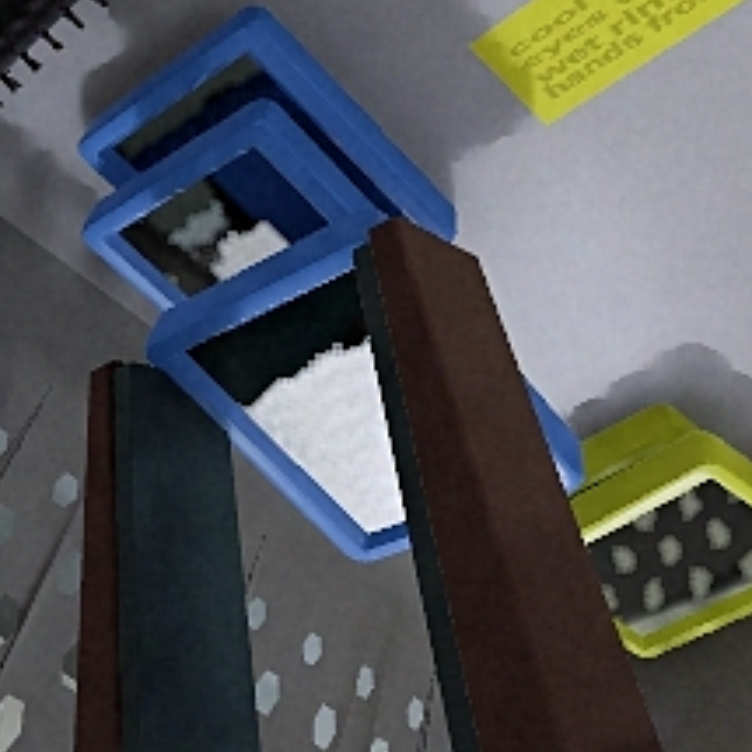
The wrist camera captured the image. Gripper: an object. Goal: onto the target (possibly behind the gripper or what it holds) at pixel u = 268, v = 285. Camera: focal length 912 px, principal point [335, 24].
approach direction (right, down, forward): [0.10, -0.48, 0.87]
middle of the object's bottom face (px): [368, 380]
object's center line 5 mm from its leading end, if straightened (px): [365, 409]
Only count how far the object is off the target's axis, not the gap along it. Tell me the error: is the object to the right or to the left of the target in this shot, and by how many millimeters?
To the right, 17.5 millimeters
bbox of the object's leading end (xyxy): [149, 196, 588, 526]
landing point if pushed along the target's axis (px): [375, 296]
